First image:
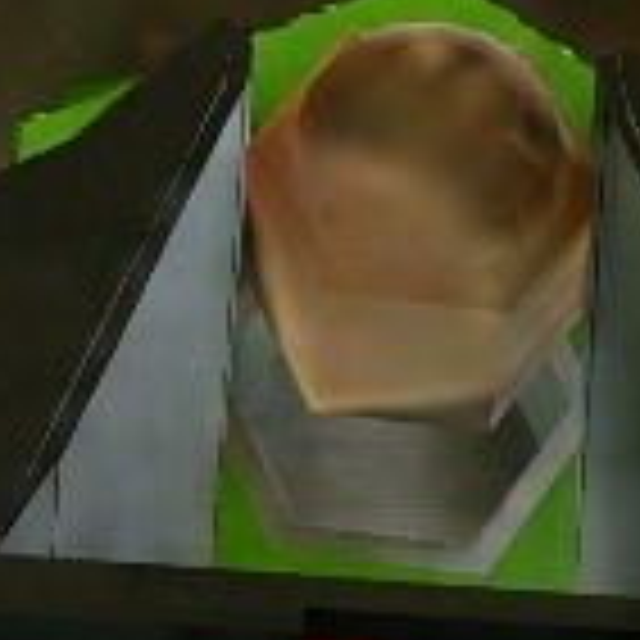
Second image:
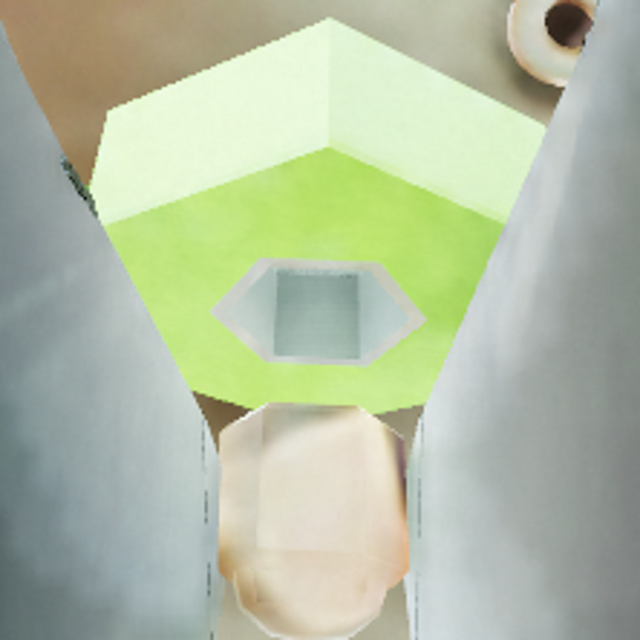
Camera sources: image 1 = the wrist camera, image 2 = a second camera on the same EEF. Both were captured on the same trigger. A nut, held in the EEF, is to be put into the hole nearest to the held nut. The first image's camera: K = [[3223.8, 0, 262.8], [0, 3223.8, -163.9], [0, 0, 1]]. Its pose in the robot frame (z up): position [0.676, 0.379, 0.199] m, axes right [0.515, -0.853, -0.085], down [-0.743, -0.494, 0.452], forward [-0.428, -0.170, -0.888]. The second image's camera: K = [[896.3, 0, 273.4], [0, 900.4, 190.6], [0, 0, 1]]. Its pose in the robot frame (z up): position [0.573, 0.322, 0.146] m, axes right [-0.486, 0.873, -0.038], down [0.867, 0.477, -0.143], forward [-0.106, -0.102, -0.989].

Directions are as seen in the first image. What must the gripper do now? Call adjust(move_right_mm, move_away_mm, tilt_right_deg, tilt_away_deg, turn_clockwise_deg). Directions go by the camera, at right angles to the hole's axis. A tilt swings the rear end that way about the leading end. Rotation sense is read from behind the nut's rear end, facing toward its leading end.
adjust(-0.3, 0.2, 1, -8, 0)
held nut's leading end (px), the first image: (411, 300)
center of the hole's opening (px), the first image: (394, 384)
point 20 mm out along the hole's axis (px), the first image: (412, 252)
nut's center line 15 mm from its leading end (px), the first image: (428, 154)
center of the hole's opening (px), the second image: (317, 316)
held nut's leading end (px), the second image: (312, 426)
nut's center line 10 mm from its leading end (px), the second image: (310, 525)
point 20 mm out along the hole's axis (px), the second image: (313, 485)
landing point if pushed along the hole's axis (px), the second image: (315, 315)
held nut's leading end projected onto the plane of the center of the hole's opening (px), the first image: (399, 388)
